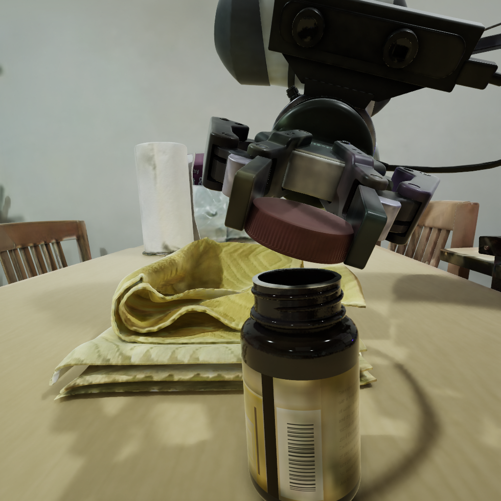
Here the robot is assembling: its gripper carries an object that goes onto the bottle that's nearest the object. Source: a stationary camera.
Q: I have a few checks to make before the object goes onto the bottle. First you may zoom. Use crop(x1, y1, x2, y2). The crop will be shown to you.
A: crop(210, 170, 370, 330)
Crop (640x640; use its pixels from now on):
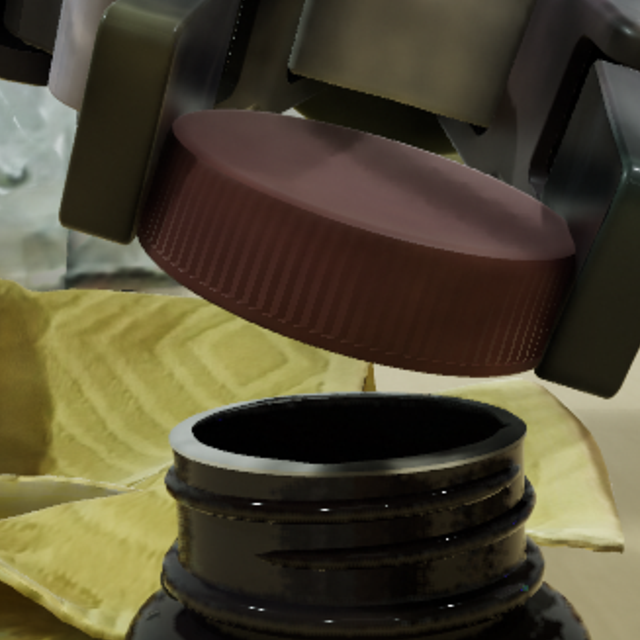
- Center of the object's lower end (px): [342, 279]
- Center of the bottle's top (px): [344, 424]
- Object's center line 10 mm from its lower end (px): [373, 183]
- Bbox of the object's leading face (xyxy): [135, 201, 551, 378]
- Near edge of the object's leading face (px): [329, 352]
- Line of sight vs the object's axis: 73°
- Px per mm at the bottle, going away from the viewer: 2.2
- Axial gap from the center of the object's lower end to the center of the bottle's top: 14.5 mm
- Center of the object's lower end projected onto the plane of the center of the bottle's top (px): [347, 424]
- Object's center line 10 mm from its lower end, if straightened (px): [338, 176]
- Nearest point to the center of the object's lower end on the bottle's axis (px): [338, 279]
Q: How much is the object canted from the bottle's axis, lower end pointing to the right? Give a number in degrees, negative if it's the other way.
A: -19
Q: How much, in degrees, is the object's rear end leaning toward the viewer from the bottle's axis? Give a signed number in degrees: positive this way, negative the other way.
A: 12
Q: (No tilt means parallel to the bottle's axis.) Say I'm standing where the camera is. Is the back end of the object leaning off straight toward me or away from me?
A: Toward
